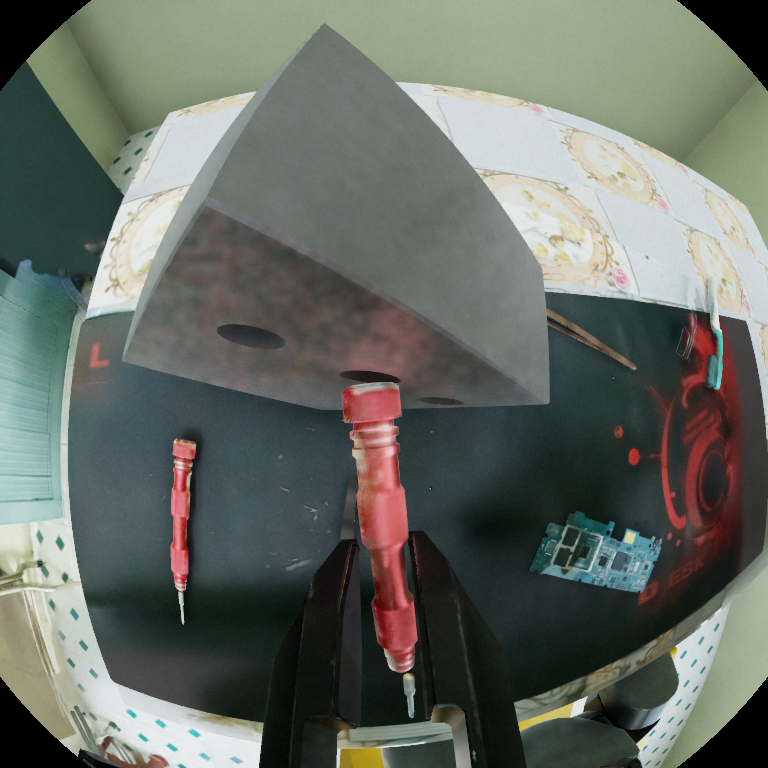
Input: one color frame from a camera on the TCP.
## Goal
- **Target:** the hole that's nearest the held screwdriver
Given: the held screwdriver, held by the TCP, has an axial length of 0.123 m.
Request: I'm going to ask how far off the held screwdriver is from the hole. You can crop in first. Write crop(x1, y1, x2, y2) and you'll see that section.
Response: crop(230, 290, 490, 550)
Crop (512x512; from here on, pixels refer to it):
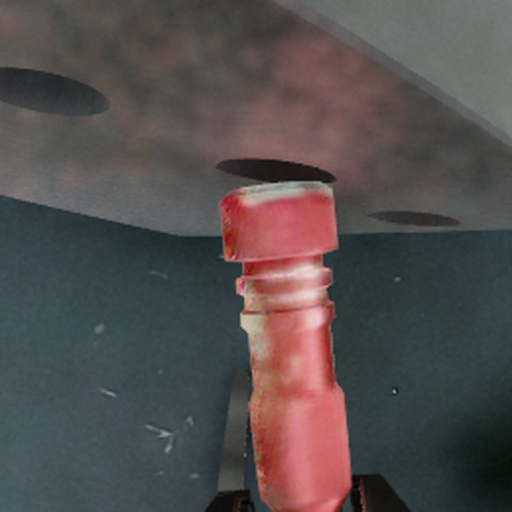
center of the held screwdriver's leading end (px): (275, 186)
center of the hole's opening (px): (276, 172)
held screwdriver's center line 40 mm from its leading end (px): (305, 467)
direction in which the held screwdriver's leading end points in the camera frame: [-0.10, -0.99, 0.09]
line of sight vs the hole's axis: 77°
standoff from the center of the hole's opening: 2 mm
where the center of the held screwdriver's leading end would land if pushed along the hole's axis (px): (277, 172)
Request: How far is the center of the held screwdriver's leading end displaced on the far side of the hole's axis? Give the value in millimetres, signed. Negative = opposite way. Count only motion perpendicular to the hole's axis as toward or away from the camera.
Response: 0
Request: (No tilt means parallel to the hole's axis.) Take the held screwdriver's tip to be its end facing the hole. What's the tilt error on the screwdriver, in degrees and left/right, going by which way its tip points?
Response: 12° left
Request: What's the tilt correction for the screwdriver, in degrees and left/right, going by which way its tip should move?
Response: 12° right
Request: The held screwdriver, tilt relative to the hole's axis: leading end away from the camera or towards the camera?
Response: towards
